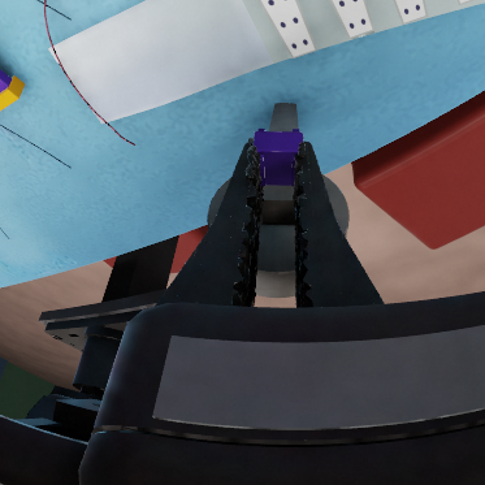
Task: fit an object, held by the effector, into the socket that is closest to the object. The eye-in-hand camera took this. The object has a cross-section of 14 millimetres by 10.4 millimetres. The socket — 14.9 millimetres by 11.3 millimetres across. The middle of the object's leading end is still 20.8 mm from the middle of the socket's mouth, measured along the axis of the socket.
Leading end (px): (278, 176)
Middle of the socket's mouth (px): (278, 212)
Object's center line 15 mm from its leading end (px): (278, 155)
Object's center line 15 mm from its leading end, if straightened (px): (278, 144)
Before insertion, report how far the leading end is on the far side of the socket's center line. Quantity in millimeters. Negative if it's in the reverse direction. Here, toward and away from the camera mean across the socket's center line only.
-1
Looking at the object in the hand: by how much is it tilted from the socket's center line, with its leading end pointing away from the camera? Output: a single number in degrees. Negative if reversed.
16.0
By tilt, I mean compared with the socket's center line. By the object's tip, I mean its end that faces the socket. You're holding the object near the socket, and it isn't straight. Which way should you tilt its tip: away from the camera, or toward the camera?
toward
